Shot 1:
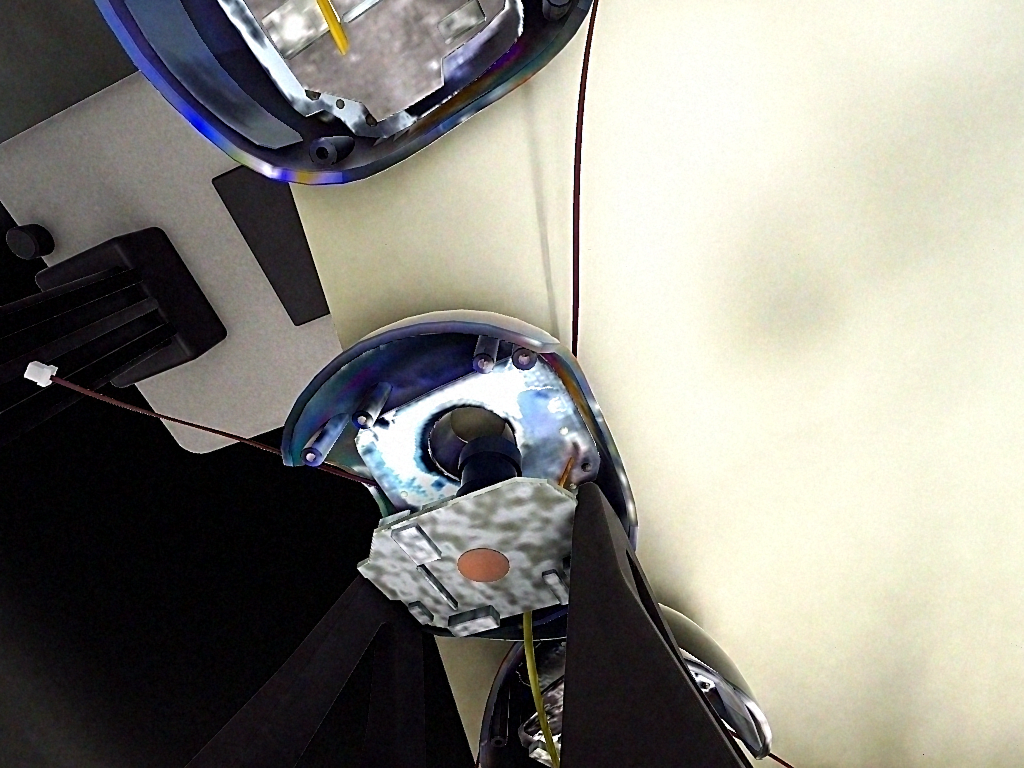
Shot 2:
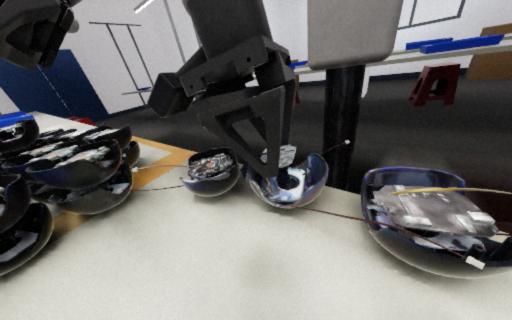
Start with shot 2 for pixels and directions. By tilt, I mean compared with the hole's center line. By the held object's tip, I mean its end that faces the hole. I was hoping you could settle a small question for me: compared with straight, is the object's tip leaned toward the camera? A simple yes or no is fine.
Yes
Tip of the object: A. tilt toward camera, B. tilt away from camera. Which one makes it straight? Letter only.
B
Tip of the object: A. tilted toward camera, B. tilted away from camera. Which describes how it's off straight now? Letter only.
A
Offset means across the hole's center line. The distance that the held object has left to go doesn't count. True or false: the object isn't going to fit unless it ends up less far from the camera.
False
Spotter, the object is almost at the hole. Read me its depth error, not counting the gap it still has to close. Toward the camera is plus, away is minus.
+4.1 mm
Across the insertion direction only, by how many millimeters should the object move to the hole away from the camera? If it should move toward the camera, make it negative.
+4.1 mm
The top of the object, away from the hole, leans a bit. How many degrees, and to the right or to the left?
9° to the left
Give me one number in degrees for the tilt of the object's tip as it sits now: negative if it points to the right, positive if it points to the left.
-9°
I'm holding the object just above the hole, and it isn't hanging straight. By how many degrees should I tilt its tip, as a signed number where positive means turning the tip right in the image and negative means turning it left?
-9°
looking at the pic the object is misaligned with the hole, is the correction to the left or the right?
to the right
